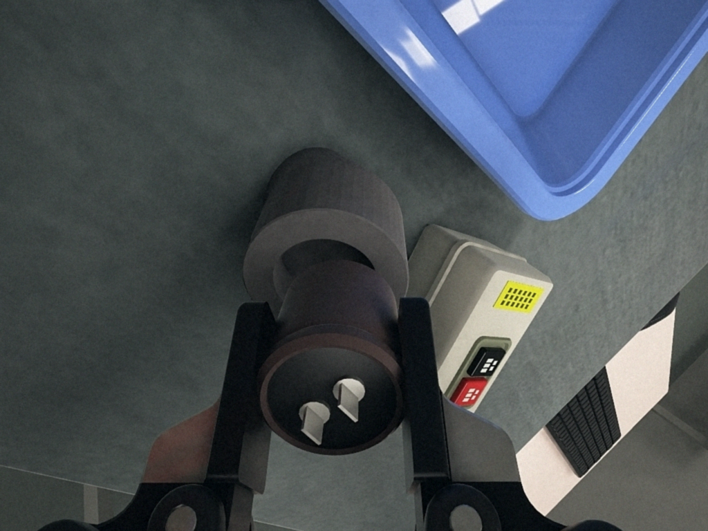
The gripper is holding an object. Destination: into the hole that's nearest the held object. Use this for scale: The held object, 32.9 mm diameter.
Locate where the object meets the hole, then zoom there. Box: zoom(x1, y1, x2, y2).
zoom(200, 111, 620, 531)
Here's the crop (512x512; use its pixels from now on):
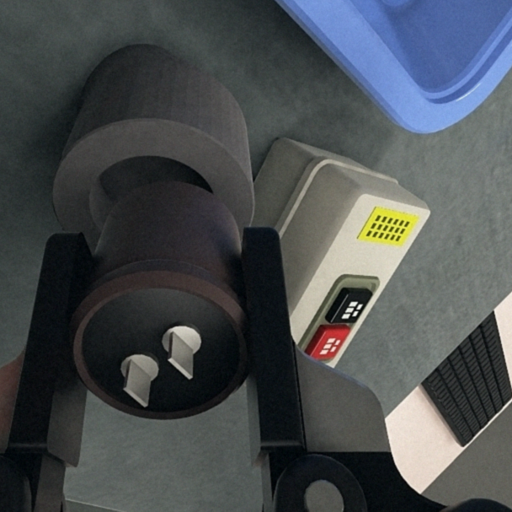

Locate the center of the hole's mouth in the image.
(152, 208)

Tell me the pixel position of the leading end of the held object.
(171, 240)

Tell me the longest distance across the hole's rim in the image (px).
128

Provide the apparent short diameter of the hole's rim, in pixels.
98

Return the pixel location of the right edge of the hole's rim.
(215, 215)

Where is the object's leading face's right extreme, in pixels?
(238, 248)

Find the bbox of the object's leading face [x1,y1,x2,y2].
[103, 179, 238, 296]

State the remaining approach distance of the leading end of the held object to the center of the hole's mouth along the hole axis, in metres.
0.0153 m

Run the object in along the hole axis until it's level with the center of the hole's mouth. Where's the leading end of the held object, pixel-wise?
(174, 201)

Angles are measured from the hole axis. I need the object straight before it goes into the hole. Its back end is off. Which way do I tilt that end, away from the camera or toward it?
Away from the camera.

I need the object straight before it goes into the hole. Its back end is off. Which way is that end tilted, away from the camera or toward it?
Toward the camera.

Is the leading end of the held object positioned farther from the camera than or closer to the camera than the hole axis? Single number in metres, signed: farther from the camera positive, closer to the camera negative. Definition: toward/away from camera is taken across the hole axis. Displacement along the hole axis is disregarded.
-0.0034

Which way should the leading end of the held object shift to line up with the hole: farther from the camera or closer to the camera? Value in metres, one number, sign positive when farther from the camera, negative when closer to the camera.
0.0034
